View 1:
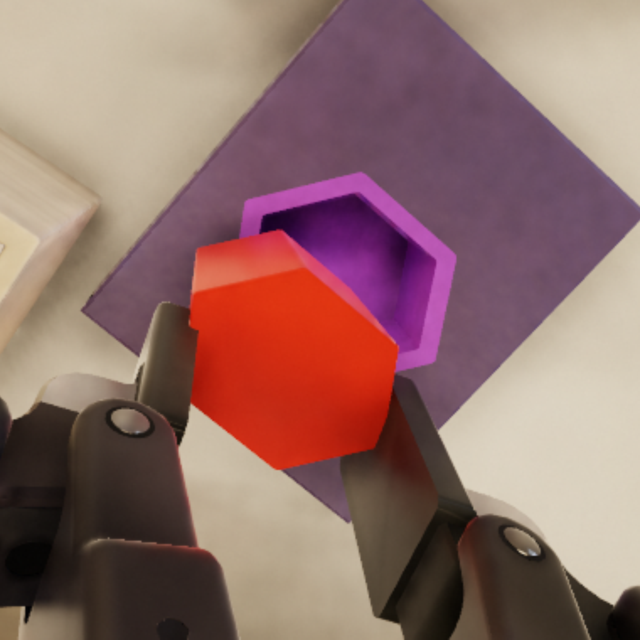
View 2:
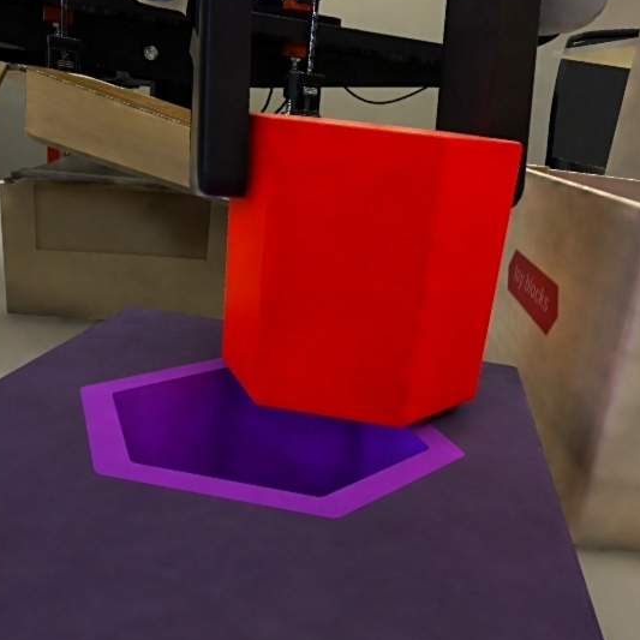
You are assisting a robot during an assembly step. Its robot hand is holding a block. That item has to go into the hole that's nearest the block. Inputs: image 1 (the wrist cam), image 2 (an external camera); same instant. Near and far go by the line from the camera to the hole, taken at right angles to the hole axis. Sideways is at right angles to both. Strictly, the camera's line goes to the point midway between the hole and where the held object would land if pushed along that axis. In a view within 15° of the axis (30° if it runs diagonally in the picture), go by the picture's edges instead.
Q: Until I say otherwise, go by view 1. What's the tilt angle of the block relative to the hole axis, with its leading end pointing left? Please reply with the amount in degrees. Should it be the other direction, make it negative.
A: 1
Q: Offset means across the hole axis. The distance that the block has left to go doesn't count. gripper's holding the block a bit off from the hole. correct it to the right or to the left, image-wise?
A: to the right
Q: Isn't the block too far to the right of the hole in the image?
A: No
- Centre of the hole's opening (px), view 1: (342, 283)
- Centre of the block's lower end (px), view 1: (269, 307)
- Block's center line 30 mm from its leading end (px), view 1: (284, 353)
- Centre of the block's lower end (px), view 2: (345, 380)
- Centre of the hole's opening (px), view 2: (266, 419)
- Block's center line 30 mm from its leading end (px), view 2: (367, 194)
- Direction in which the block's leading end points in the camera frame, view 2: [-0.10, 0.93, 0.34]
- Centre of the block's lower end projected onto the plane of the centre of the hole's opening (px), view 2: (343, 393)
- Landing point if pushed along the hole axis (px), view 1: (268, 304)
